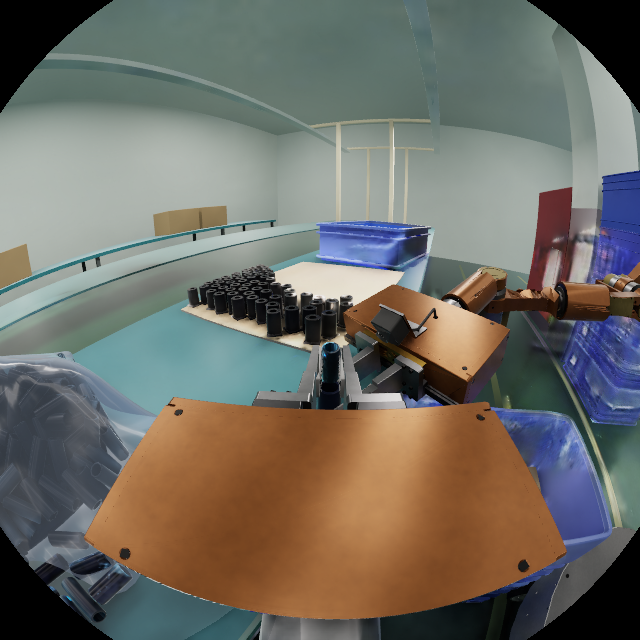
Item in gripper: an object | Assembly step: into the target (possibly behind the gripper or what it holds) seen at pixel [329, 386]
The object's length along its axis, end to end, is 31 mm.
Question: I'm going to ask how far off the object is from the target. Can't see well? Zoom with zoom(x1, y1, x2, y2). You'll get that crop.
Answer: zoom(260, 310, 360, 410)
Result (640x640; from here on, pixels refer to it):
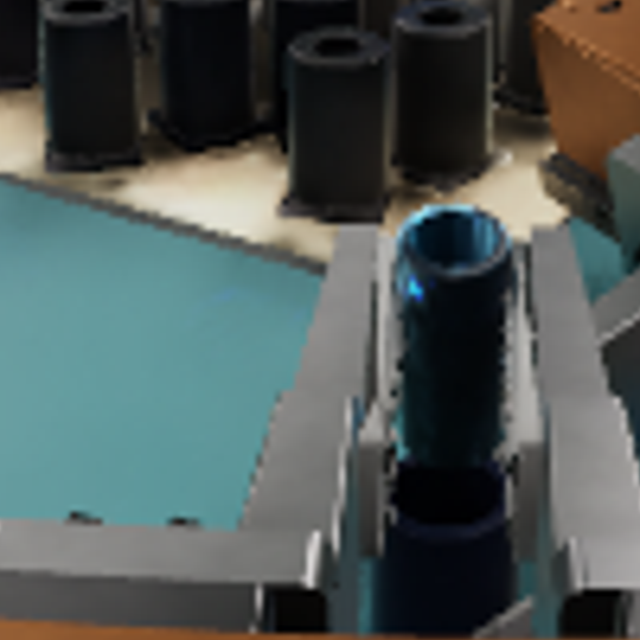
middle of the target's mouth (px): (446, 490)
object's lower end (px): (452, 433)
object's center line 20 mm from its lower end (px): (453, 312)
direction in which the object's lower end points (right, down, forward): [0.02, 0.82, 0.57]
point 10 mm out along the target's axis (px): (448, 425)
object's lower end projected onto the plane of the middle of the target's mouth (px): (450, 490)
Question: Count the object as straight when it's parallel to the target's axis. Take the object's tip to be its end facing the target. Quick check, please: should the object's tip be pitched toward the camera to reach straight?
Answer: Yes
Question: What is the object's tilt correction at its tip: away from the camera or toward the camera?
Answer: The tip needs 11° toward the camera.
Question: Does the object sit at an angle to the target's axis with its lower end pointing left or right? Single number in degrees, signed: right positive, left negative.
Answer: 1
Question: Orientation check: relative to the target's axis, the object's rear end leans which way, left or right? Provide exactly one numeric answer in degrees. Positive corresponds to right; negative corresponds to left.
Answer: -1
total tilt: 11 degrees
